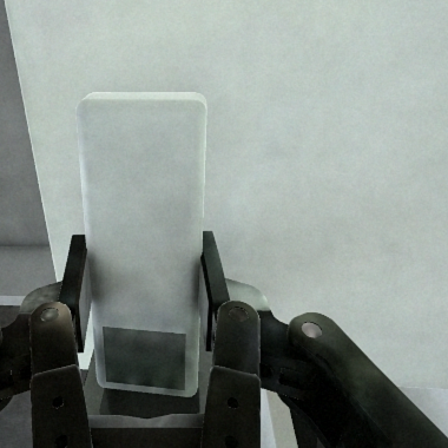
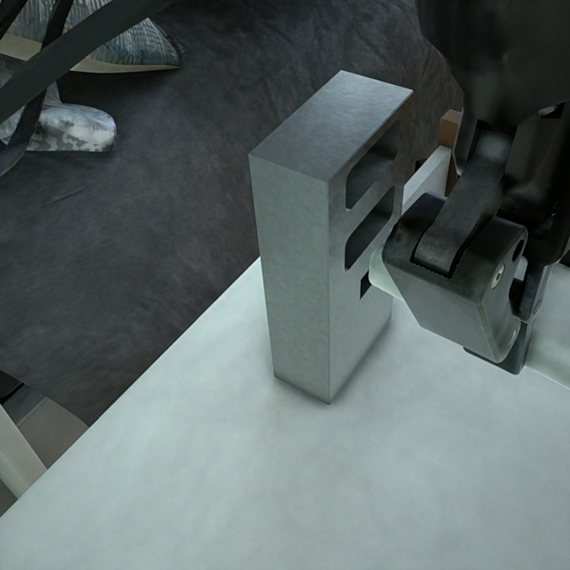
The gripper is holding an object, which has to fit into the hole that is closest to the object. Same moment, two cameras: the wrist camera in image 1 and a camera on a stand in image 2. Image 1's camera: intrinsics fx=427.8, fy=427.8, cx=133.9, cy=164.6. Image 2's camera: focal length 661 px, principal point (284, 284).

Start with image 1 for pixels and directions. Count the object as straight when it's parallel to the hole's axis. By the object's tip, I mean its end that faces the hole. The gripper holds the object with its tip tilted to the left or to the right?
The tip is tilted to the left.
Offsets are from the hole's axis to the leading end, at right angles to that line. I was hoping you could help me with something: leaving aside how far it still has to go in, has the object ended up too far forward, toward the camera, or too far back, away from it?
back
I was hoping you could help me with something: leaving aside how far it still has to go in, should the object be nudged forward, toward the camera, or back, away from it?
forward
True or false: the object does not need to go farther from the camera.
True
